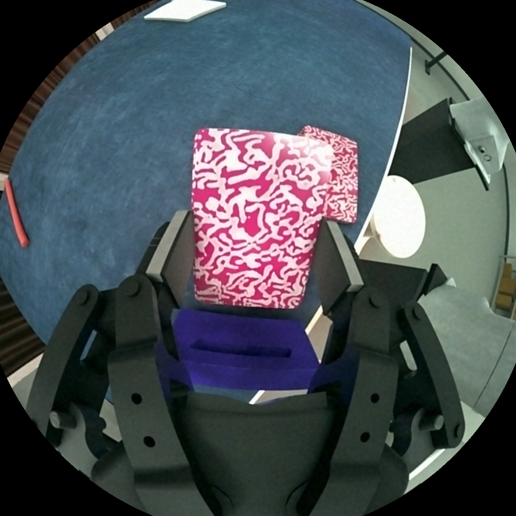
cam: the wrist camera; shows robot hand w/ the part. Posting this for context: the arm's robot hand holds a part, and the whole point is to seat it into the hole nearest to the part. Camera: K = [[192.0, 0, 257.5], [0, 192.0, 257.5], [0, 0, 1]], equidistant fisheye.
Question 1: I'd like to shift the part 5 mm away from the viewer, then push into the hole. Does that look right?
Not yet. That move goes the wrong way. Swing the part's tail end 4 deg to the right and 11 deg away from the viewer, pivoting on its leading end. Move the part 5 mm toward the viewer. Then slide it straight in.
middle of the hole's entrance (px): (242, 350)
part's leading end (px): (249, 304)
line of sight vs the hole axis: 46 deg
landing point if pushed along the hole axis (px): (242, 345)
